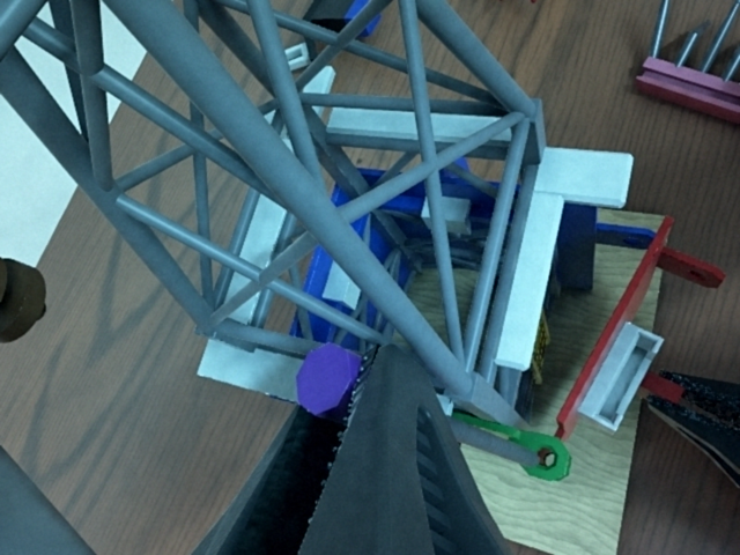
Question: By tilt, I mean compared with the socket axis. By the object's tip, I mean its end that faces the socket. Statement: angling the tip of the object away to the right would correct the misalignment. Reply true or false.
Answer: false
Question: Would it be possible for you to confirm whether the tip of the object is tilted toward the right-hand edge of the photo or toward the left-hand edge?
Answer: It is tilted toward the right-hand edge.
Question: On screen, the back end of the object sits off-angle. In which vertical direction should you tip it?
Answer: Down
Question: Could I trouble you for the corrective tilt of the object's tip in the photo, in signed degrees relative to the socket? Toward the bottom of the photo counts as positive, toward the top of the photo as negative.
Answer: -7°
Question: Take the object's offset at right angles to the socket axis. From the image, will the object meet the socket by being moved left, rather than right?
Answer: No
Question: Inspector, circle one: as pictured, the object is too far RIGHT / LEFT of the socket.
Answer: Left
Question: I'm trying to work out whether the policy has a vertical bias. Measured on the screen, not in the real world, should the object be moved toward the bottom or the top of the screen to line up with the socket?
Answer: Top
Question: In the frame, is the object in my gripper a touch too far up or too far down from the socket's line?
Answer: down
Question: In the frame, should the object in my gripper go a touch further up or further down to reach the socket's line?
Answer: up
